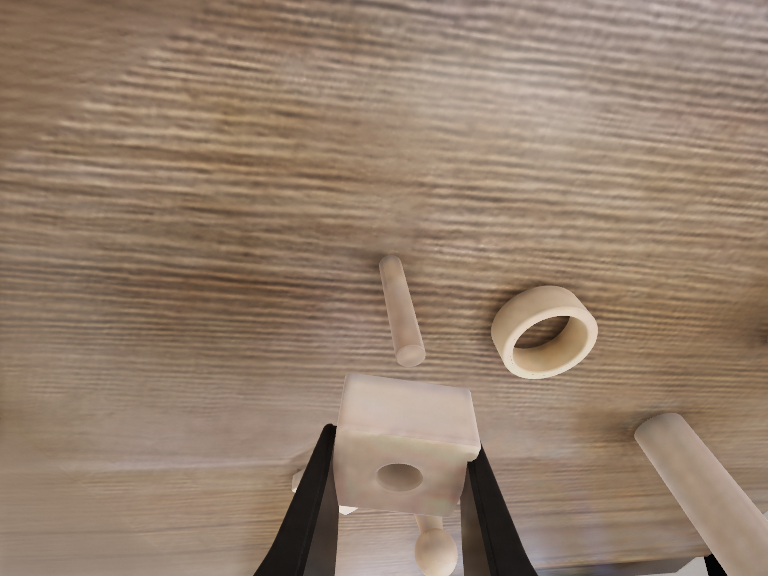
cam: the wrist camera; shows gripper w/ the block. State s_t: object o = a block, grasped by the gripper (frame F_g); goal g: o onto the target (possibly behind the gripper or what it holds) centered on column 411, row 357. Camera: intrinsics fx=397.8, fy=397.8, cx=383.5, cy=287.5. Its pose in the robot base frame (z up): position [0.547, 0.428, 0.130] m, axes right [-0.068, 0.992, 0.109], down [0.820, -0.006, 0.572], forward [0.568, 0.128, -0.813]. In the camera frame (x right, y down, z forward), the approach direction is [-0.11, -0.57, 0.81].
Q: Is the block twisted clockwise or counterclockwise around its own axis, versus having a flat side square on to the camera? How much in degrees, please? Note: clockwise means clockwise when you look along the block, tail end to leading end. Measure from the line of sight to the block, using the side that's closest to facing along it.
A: 9° clockwise

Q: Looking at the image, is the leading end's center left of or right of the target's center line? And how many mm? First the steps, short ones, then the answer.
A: Leading end at [399, 419], target at [411, 357]
Gap along the axis ≈ 17.9 mm
Pushed straight on, it lands at [391, 367]
Its miss has a component of 21.7 px left
Scale that way ≈ 3.49 px/mm
Offset = 21.7 / 3.49 = 6.2 mm
Answer: 6.2 mm left

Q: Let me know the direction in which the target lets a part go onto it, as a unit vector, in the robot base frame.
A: [0.00, 0.00, -1.00]

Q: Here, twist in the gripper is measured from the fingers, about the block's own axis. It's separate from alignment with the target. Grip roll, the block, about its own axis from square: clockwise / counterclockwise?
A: clockwise

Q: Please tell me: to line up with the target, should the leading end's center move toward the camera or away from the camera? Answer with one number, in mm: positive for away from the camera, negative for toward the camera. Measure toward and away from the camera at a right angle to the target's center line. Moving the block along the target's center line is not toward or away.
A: -2.7

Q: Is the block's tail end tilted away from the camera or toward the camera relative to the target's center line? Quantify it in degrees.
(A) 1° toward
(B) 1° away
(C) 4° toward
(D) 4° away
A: C

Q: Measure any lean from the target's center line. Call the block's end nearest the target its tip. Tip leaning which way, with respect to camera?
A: Away from the camera.

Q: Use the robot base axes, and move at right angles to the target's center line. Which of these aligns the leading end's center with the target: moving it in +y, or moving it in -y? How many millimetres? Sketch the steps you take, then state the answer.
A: Move right ≈ 6.2 mm, along [-0.23, 0.97, 0.00]
Move away from the camera ≈ -2.7 mm, along [0.97, 0.23, 0.00]
y: 6.2 × 0.97 + -2.7 × 0.23 = 5.4 mm
Answer: 5.4 mm +y

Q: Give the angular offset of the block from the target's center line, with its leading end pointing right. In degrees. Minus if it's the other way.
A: 8

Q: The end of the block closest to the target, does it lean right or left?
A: It leans right.

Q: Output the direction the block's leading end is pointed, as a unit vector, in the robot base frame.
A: [0.04, 0.15, -0.99]

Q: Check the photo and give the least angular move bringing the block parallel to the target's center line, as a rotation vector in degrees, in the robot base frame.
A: [-9, 2, 0]

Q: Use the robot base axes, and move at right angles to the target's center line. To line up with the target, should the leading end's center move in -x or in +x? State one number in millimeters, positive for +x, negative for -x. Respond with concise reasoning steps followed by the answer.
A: Move right ≈ 6.2 mm, along [-0.23, 0.97, 0.00]
Move away from the camera ≈ -2.7 mm, along [0.97, 0.23, 0.00]
x: 6.2 × -0.23 + -2.7 × 0.97 = -4.0 mm
Answer: -4.0
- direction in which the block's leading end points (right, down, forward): [0.04, -0.54, 0.84]
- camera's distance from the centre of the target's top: 11.5 cm
